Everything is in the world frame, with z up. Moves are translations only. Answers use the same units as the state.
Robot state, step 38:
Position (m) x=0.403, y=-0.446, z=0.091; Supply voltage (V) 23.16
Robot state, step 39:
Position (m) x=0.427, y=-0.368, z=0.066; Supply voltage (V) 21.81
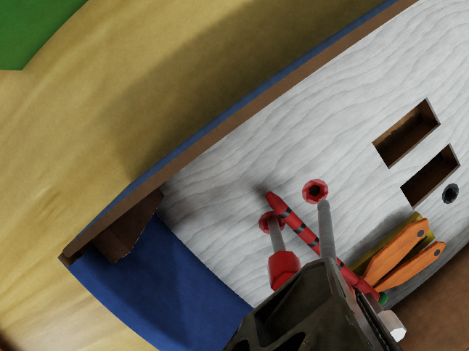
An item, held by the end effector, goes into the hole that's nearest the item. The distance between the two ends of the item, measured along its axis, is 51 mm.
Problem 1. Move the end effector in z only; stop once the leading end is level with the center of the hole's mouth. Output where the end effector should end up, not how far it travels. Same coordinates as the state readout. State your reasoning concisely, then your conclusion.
Now at x=0.427, y=-0.368, z=0.066
Move by x=0.000, y=0.000, z=-0.013
x: 0.427 + 0.000 = 0.427
y: -0.368 + 0.000 = -0.368
z: 0.066 - 0.013 = 0.053
Answer: x=0.427, y=-0.368, z=0.053
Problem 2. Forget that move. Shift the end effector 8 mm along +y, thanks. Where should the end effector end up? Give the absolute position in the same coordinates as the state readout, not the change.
x=0.427, y=-0.360, z=0.066
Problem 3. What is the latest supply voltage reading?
21.81 V
